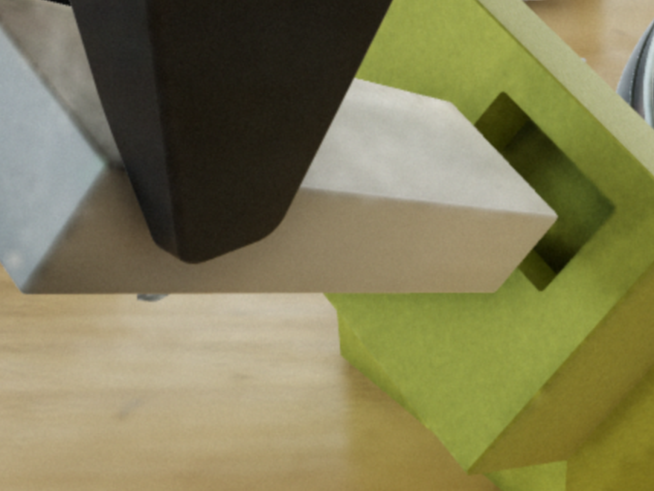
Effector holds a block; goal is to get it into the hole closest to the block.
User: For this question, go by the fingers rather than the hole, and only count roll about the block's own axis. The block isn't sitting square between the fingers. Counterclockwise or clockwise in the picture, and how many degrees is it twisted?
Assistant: Clockwise, 20°
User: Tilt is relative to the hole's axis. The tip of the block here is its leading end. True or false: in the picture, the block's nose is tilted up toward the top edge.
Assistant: True
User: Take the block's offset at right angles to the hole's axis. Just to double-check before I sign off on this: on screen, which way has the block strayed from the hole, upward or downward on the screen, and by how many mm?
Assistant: Downward, 2.6 mm
